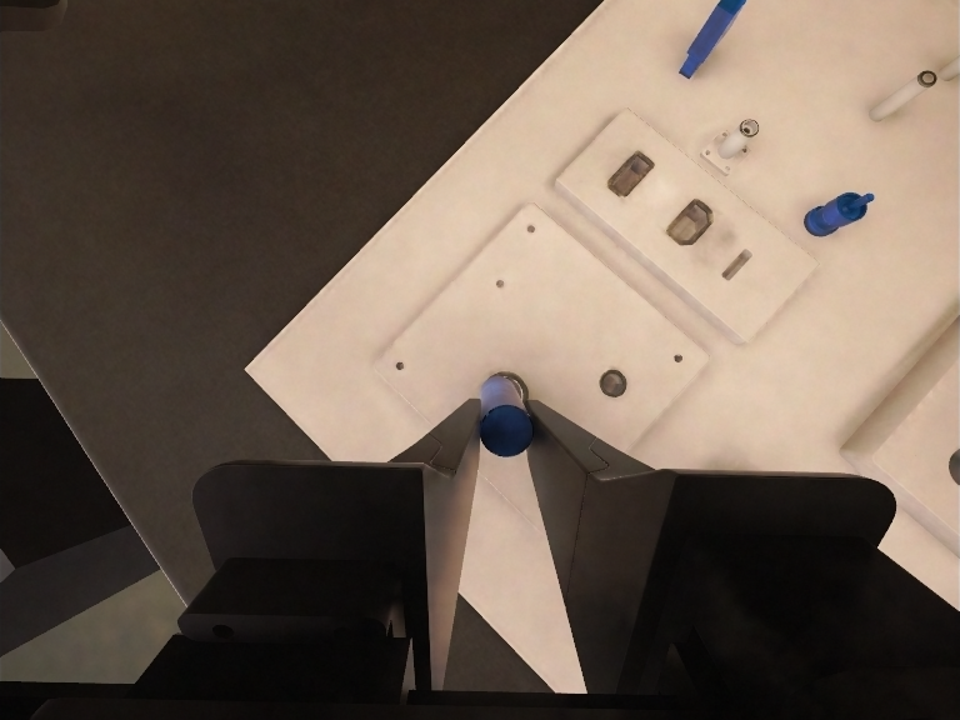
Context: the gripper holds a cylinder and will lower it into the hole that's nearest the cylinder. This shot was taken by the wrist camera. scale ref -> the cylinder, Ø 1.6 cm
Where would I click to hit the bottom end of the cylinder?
(497, 393)
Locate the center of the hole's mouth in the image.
(504, 395)
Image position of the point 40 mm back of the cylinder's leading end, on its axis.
(504, 422)
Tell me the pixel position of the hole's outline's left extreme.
(485, 395)
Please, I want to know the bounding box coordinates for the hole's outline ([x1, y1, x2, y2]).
[485, 376, 523, 414]
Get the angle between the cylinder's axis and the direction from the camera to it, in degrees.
13°
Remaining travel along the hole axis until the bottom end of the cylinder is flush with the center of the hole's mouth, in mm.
Can't tell exactly when looking along the axis: probably 4 to 20 mm. A look from the side would settle it.
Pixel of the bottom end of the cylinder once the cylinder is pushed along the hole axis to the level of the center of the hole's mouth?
(497, 393)
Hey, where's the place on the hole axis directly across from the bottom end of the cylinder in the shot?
(504, 395)
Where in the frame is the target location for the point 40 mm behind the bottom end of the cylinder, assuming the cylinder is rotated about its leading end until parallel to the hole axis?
(499, 396)
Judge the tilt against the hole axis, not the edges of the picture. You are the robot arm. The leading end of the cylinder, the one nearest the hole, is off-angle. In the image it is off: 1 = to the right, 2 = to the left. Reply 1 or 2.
2
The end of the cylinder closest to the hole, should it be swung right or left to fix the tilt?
It should be swung right.
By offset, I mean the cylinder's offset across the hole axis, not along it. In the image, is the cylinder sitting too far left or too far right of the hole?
Left
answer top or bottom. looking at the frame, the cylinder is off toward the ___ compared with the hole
top
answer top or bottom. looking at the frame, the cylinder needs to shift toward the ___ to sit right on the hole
bottom
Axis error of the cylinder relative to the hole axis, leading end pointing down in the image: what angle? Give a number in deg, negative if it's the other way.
-12
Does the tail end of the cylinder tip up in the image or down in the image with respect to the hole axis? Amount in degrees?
down, 12°
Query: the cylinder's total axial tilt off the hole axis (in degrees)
12°
